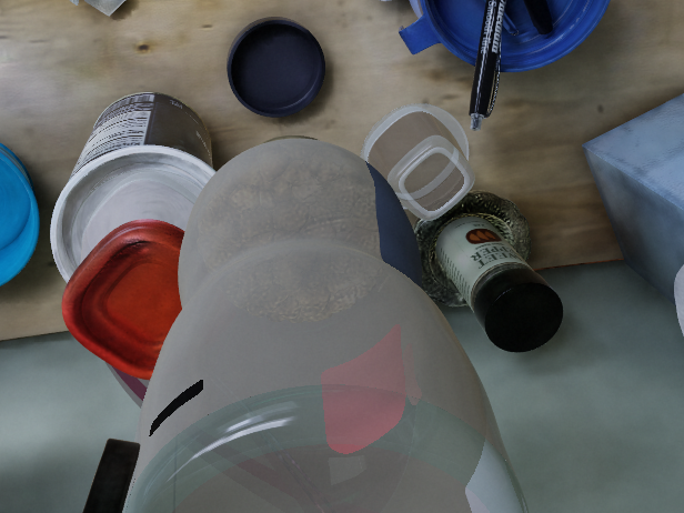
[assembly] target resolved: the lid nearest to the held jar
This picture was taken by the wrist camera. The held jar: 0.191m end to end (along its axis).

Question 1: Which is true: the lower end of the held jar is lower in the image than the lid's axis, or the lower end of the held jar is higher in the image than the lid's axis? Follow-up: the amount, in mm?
lower, 14 mm
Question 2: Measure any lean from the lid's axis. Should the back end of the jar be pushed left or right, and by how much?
Right, 5°
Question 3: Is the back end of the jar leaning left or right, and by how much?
Left, 5°
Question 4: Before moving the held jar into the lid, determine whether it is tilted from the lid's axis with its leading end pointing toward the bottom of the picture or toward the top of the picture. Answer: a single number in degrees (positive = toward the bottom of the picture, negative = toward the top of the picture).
-1
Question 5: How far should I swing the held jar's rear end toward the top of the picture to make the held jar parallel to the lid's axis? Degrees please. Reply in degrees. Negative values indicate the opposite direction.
1
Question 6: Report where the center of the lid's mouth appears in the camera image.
(276, 69)
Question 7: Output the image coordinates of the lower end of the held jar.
(292, 199)
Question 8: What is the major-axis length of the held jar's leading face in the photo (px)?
135 px
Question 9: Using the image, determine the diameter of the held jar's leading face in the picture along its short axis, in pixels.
123 px
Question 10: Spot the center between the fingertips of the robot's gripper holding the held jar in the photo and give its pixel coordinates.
(313, 479)
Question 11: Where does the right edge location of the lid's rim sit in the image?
(322, 68)
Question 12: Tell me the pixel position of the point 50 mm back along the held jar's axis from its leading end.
(296, 253)
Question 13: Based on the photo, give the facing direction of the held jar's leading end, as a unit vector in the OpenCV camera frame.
[-0.01, -0.38, 0.93]
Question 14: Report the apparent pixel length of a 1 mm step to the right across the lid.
1.5
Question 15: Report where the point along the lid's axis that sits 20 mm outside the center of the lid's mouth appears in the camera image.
(279, 76)
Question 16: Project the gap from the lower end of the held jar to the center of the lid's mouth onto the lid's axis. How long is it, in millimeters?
Hard to tell when looking along the axis: probably 186 to 238 mm. A look from the side would help.
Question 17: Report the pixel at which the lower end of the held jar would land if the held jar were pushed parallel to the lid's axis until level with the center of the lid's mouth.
(257, 90)
